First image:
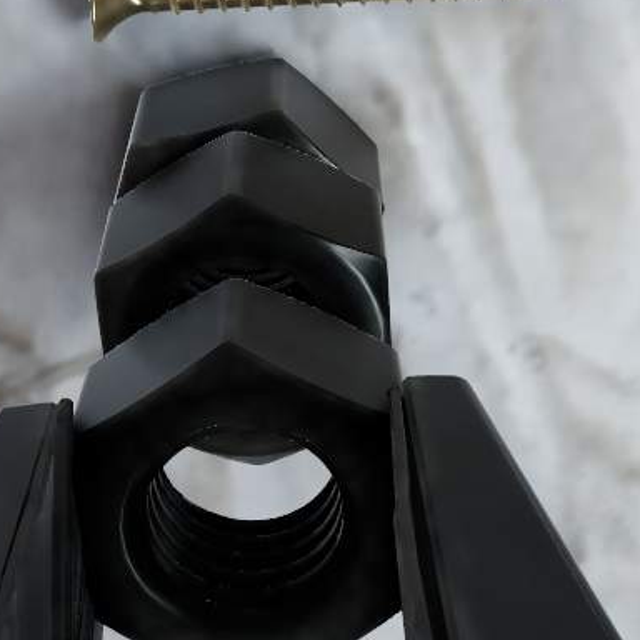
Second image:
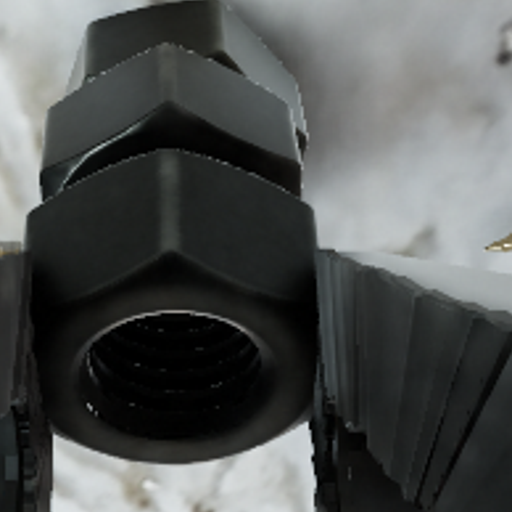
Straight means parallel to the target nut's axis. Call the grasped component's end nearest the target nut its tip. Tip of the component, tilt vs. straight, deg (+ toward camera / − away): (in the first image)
-9.8°
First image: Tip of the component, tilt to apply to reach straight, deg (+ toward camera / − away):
9.8°
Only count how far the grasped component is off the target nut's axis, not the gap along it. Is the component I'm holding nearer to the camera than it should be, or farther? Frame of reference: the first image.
It's farther than it should be.
